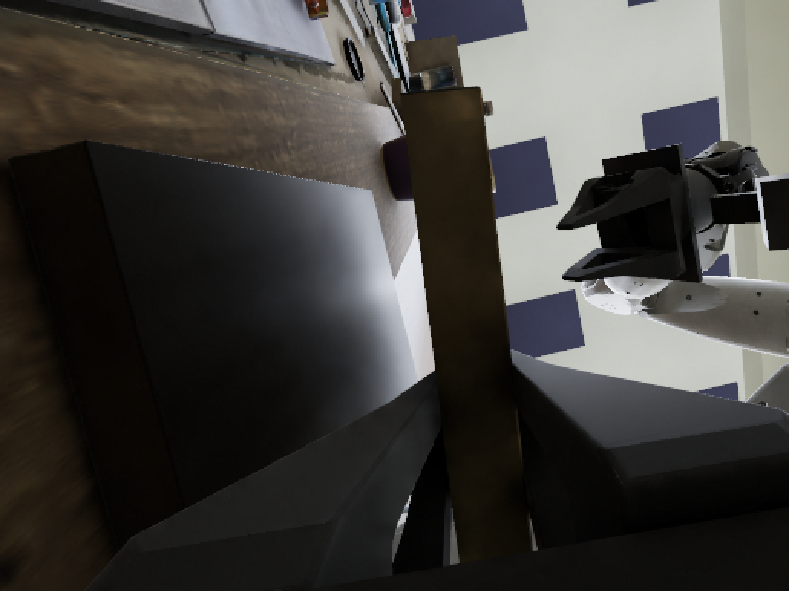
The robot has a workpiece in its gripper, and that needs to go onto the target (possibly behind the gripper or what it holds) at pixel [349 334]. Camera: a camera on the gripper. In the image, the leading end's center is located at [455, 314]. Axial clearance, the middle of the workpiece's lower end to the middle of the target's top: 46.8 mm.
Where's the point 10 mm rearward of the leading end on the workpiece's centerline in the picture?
[476, 311]
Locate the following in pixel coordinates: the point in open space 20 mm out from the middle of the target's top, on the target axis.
[392, 324]
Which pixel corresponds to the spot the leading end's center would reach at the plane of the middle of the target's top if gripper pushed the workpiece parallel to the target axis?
[358, 337]
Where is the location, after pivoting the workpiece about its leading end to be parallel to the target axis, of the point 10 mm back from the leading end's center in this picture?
[475, 309]
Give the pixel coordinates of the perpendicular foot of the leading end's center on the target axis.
[451, 310]
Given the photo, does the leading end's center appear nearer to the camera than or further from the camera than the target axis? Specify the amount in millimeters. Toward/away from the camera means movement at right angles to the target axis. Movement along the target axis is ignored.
Further, 10.0 mm
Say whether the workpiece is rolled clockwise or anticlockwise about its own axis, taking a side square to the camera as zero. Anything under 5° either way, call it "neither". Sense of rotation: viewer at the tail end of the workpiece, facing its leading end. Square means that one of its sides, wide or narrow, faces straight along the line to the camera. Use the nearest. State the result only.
Anticlockwise
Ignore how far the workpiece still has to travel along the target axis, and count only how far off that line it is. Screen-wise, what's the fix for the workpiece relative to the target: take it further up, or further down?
Take it further up on the screen.
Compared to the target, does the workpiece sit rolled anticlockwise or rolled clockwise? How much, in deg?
Anticlockwise, 1.9°
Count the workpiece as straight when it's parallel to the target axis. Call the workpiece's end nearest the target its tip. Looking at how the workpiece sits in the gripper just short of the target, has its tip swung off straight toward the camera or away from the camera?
Its tip has swung 4.3° toward the camera.
